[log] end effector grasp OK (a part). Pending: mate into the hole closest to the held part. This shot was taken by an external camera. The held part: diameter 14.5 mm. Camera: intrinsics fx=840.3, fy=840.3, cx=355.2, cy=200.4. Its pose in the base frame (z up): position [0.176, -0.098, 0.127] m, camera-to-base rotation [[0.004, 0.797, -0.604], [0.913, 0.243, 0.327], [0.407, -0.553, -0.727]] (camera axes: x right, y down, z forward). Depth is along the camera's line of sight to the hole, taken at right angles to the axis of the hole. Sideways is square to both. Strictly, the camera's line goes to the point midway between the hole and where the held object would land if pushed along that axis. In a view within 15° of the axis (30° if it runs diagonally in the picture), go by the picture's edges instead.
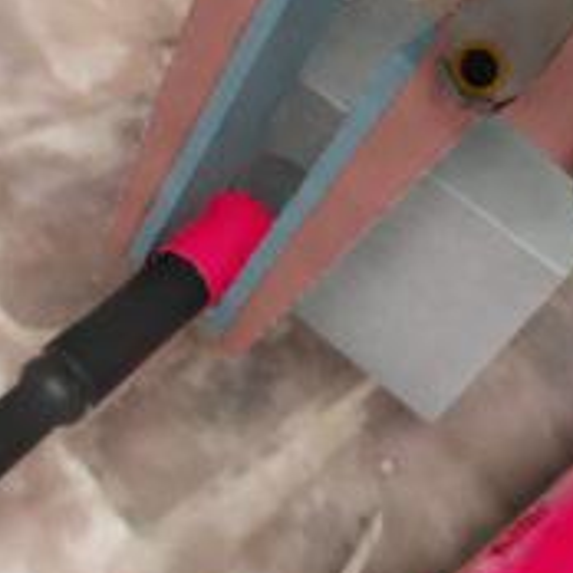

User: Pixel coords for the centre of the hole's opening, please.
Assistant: (286, 194)
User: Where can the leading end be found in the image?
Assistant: (245, 226)
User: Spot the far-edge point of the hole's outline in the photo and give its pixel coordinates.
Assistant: (264, 212)
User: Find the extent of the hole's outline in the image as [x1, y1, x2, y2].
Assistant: [250, 155, 323, 233]
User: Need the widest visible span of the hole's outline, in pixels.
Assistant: 90 px
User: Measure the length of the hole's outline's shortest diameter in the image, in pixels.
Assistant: 58 px
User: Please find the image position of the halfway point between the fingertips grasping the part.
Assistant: (213, 257)
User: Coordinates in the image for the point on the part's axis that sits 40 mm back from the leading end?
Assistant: (62, 383)
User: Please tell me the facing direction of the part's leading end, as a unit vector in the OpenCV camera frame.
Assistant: [0.52, -0.50, 0.69]
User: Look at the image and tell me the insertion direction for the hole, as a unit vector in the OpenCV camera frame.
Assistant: [0.53, -0.50, 0.68]
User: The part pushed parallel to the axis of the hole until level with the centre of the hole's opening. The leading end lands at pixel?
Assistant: (278, 198)
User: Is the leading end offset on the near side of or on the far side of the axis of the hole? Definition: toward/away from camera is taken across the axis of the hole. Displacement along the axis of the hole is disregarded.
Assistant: far side
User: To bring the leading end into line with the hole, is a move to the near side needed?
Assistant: yes
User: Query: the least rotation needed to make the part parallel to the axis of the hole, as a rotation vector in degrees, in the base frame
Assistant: [1, 1, -1]
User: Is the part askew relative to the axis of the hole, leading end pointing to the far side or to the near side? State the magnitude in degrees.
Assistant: far side, 1.0°
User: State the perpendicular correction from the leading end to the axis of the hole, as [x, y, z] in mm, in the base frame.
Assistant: [0.5, 0.6, 2.0]
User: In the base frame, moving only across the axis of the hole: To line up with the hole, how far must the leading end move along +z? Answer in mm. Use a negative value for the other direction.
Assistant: 2
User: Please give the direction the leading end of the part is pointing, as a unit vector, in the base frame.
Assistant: [-0.82, 0.58, -0.01]
